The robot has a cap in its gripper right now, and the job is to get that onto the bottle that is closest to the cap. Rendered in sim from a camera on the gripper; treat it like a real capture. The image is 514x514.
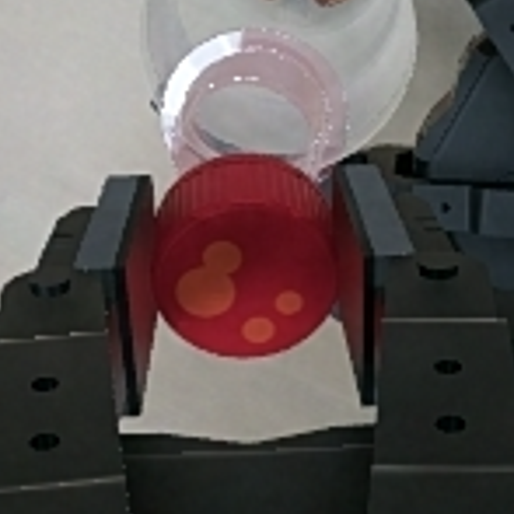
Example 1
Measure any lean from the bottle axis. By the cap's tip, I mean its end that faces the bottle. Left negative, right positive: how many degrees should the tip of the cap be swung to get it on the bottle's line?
7°
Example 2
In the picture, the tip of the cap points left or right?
left
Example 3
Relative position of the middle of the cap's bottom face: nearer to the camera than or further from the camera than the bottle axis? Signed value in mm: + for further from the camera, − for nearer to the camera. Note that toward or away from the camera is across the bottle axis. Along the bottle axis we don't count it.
13.1
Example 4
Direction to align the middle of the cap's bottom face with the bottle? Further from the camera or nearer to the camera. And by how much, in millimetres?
nearer, 13.1 mm
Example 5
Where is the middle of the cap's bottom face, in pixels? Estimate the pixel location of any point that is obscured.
(243, 234)
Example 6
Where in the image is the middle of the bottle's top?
(245, 150)
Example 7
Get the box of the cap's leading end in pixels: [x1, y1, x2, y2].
[153, 152, 333, 308]
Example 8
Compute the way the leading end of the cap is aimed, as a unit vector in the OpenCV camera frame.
[-0.05, -0.40, 0.91]
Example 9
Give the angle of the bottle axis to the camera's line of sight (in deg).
21°
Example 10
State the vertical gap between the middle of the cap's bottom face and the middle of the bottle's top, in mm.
3.2 mm
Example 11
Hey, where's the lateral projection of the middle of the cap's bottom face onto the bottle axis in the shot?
(244, 157)
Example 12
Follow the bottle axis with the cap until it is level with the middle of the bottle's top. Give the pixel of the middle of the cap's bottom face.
(245, 225)
